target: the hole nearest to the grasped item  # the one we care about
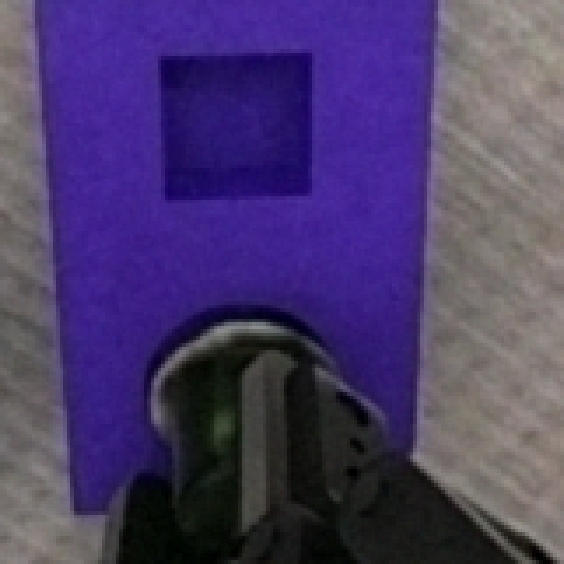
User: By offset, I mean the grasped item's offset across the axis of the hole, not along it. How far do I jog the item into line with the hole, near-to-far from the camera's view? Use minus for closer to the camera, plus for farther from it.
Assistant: +6 mm

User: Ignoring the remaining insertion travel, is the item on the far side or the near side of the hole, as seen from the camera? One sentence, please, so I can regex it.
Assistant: It is on the near side.

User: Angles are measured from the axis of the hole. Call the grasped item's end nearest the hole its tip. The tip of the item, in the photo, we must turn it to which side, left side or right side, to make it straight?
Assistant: left

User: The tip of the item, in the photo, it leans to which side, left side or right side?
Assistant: right

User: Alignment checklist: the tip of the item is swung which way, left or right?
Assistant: right

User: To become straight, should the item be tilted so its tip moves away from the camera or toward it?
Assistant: It should be tilted so its tip moves away from the camera.

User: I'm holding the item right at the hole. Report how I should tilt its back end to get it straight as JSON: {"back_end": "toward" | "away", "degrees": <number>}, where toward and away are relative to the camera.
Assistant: {"back_end": "toward", "degrees": 9.7}

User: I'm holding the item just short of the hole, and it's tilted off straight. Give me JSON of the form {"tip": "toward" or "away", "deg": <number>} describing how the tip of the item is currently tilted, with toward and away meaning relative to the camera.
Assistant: {"tip": "toward", "deg": 9.7}
